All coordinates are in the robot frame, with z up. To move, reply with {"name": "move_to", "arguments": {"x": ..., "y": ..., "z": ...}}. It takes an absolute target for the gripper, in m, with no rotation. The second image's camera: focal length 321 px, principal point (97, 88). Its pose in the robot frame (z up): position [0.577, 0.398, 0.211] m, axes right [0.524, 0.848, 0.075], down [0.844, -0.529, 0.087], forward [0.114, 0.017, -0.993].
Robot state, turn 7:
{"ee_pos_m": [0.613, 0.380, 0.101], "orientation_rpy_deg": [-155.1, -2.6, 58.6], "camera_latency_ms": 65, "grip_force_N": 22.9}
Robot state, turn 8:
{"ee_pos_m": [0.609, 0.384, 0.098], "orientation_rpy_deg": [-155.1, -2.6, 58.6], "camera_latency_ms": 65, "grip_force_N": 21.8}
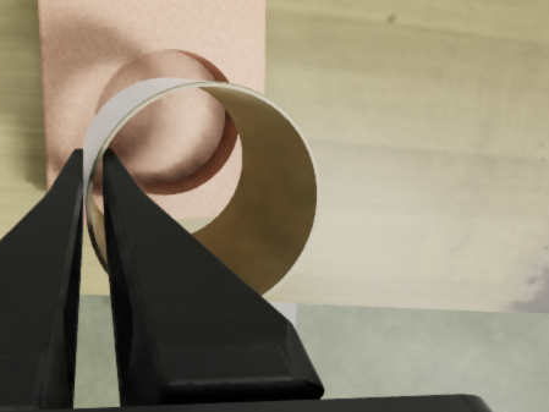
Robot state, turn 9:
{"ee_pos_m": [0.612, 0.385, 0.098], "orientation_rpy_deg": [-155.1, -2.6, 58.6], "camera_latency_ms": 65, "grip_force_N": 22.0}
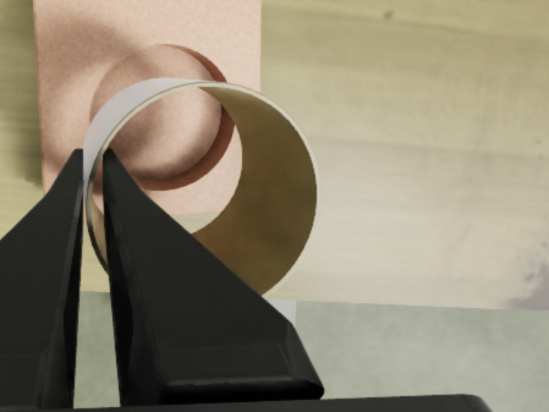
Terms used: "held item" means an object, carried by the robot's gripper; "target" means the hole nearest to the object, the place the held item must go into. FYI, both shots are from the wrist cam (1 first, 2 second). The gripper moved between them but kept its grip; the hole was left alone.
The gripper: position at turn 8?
[0.609, 0.384, 0.098]
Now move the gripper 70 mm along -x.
{"name": "move_to", "arguments": {"x": 0.542, "y": 0.385, "z": 0.098}}
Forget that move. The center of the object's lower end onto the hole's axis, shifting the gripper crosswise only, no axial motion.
{"name": "move_to", "arguments": {"x": 0.601, "y": 0.398, "z": 0.098}}
